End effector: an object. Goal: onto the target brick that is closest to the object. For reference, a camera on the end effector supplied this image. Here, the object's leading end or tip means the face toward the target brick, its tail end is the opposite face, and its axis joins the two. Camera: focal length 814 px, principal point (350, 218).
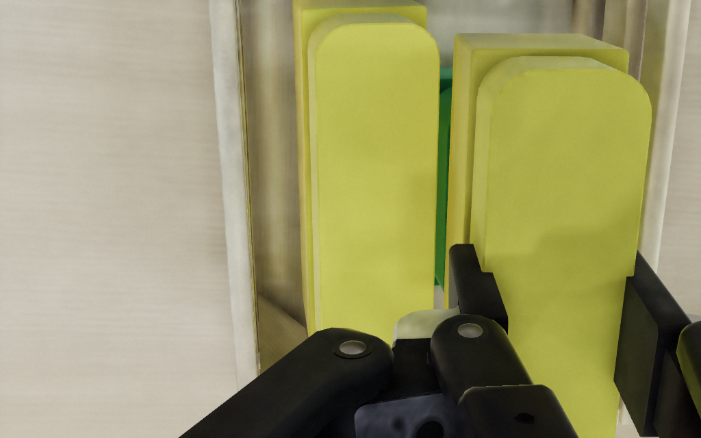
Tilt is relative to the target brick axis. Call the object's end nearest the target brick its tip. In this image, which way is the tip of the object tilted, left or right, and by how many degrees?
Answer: Right, 8 degrees

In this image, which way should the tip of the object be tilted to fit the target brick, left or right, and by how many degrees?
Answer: Left, 8 degrees

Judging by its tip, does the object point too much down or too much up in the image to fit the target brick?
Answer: down
